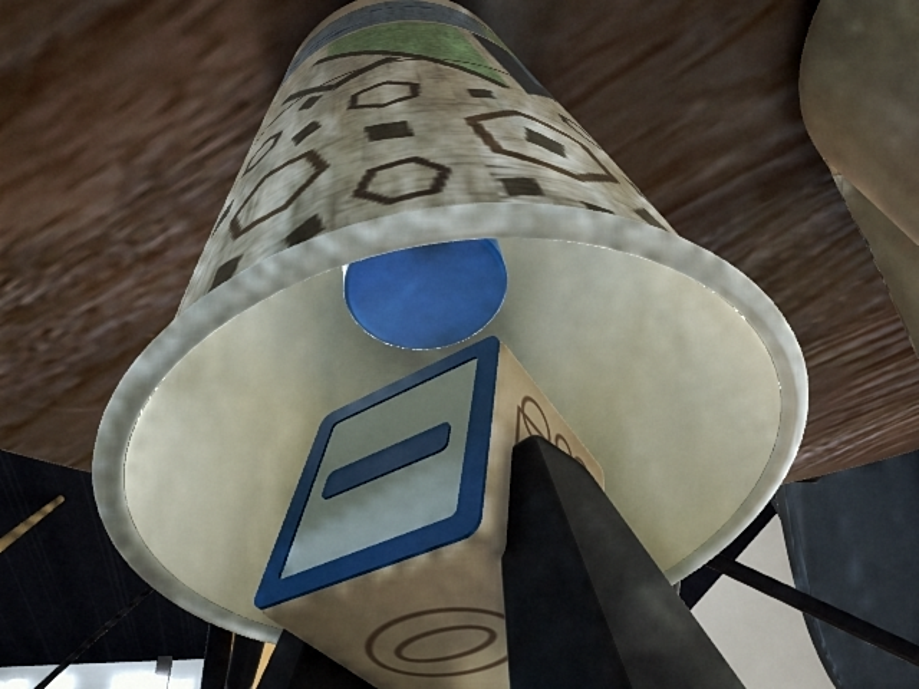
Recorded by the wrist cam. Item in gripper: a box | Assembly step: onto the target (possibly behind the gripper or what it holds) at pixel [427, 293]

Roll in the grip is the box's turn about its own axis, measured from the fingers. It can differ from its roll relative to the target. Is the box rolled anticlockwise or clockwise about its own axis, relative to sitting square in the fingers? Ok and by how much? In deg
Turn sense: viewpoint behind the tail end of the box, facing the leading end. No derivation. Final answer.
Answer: clockwise, 10°
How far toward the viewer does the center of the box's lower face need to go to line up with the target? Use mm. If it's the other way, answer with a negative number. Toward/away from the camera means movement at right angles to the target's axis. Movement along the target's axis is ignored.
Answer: +0.4
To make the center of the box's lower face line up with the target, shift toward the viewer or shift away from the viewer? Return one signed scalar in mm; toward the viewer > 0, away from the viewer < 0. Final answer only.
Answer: +0.4
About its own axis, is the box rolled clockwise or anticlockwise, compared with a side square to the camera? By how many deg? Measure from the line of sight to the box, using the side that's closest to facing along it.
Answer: anticlockwise, 35°
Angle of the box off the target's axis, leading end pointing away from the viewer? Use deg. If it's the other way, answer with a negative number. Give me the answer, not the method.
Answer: +4
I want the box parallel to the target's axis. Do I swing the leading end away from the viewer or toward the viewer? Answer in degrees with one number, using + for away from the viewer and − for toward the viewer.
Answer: -4
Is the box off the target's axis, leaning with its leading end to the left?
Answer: no
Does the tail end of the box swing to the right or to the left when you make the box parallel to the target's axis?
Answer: right
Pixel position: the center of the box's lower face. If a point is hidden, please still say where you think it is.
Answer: [467, 443]
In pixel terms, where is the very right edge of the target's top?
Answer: [508, 279]
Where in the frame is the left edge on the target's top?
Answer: [344, 306]
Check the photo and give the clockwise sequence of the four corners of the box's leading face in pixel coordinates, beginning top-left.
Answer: [320, 414], [498, 330], [608, 471], [444, 528]
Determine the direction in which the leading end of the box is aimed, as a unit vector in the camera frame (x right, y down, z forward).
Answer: [0.05, -0.64, 0.76]
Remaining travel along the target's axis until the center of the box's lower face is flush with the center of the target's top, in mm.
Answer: 34.6 mm
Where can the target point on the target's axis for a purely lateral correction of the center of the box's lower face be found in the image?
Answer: [450, 444]
